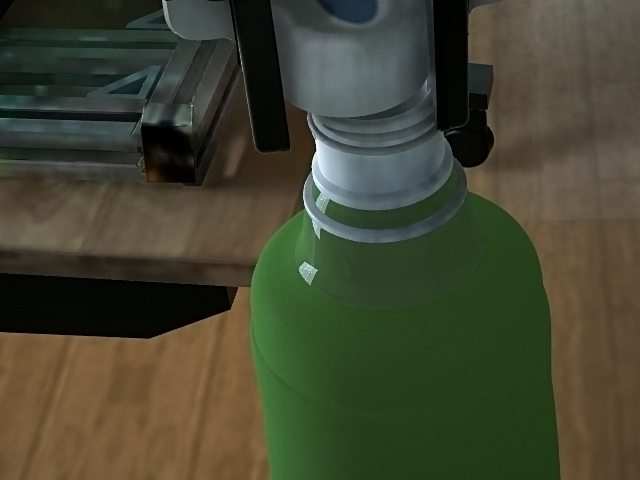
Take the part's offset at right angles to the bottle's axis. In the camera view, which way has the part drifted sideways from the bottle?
To the left
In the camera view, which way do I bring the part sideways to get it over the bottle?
To the right
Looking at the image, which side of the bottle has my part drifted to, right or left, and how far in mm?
Left, 3.9 mm
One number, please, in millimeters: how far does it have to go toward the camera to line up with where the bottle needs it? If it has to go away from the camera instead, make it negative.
-2.3 mm
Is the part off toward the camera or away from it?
toward
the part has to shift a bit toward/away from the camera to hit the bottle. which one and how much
away, 2.3 mm
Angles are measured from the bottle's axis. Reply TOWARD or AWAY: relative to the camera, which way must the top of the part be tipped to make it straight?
AWAY
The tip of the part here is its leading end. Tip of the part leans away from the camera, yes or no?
Yes
